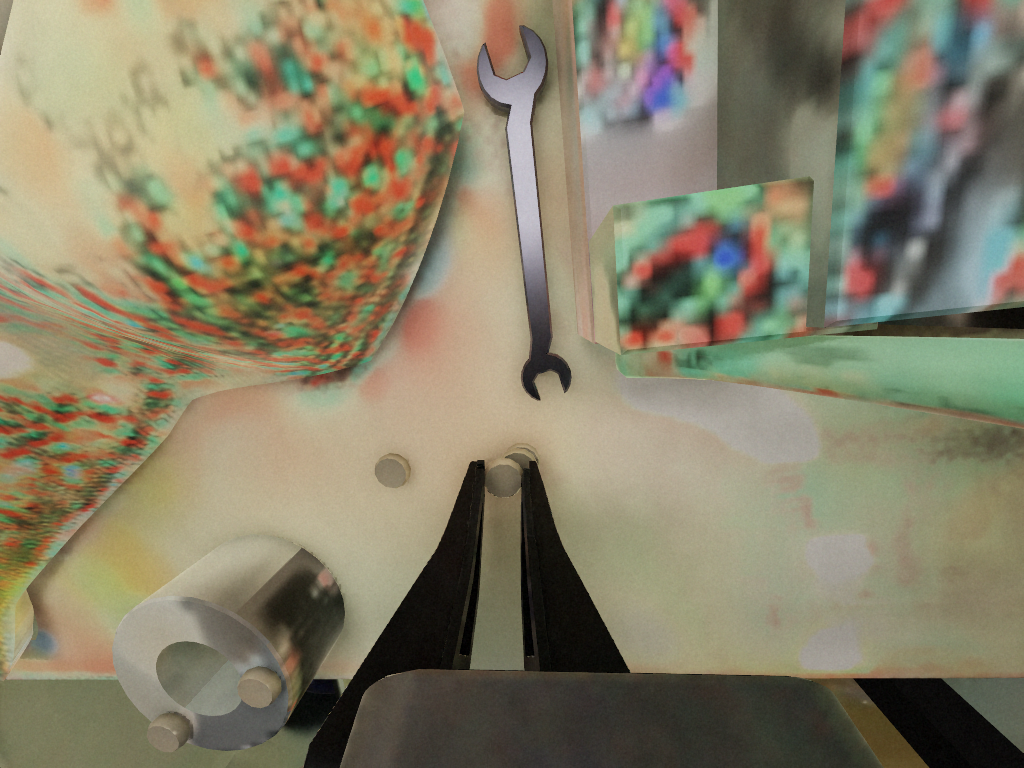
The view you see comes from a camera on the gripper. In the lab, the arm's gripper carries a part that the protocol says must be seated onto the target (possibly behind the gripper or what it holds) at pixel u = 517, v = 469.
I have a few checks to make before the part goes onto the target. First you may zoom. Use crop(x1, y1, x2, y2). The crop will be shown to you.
crop(440, 420, 570, 550)
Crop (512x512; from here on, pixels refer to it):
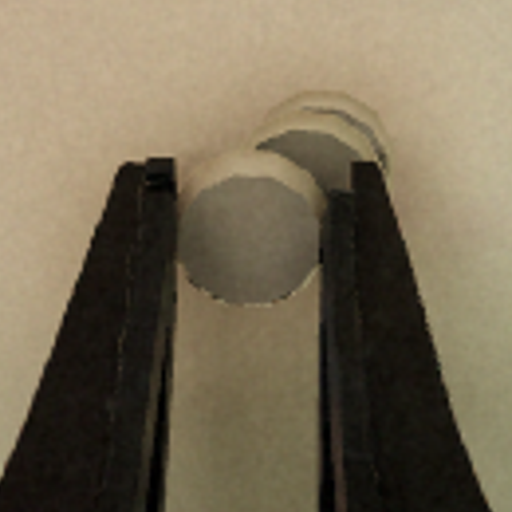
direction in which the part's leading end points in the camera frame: [-0.01, -0.22, 0.98]
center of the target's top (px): [305, 194]
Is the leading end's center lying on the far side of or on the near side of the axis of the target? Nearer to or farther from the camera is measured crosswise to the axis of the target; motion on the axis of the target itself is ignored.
far side
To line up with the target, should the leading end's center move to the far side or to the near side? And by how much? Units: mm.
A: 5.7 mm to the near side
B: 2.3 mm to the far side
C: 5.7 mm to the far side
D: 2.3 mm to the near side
D
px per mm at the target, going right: 9.7
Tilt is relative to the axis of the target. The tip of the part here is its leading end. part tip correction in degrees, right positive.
5
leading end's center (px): [250, 219]
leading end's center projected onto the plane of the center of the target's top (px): [253, 205]
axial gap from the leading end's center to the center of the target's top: 3.0 mm
